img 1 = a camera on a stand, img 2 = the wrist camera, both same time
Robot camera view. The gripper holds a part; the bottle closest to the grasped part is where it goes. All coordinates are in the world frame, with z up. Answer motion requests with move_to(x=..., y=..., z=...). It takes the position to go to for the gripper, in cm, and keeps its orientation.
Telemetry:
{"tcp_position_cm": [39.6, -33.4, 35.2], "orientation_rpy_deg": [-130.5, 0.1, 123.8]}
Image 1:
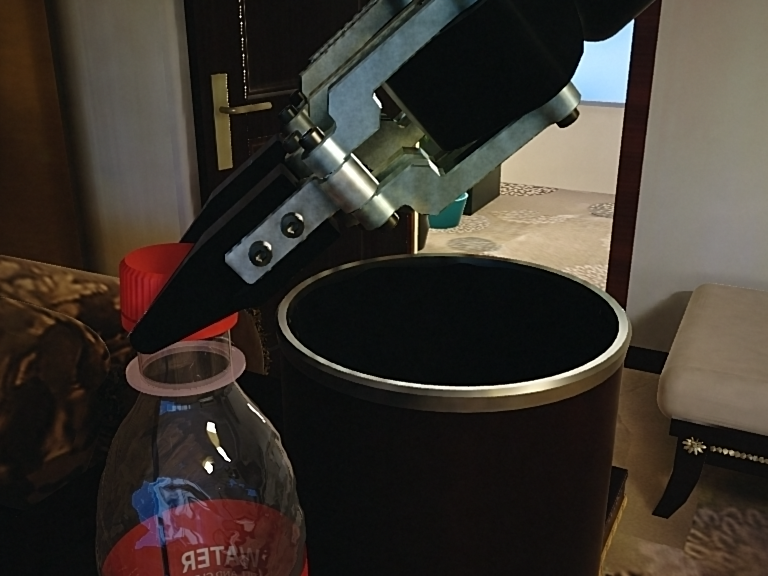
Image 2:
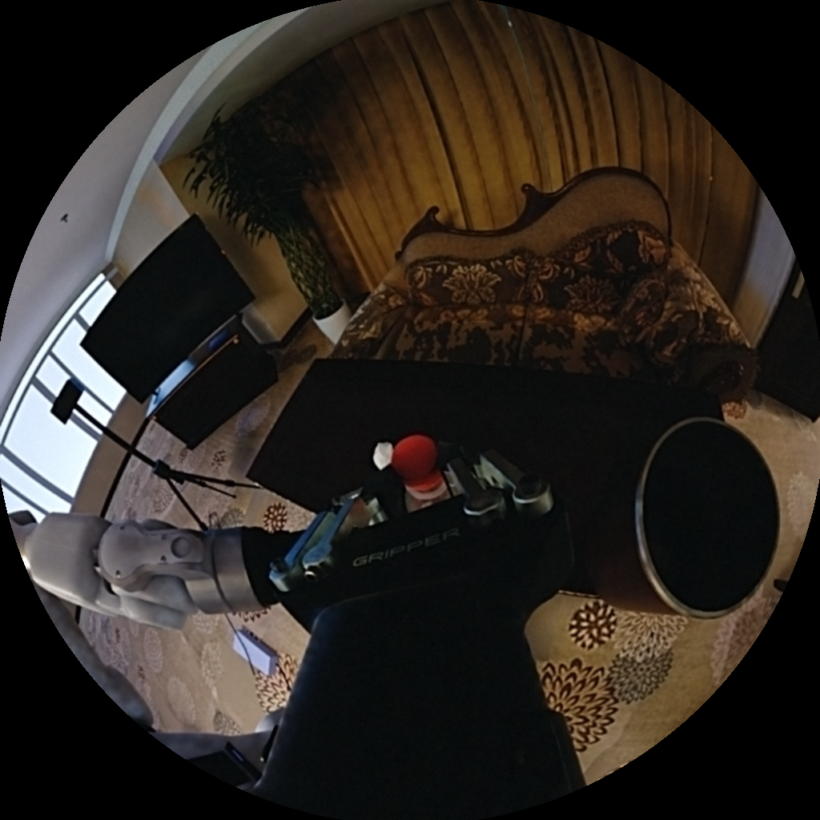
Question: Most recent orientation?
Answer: [-130.5, 0.1, 123.8]
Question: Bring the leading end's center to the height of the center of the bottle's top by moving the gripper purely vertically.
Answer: move_to(x=39.6, y=-33.4, z=33.9)
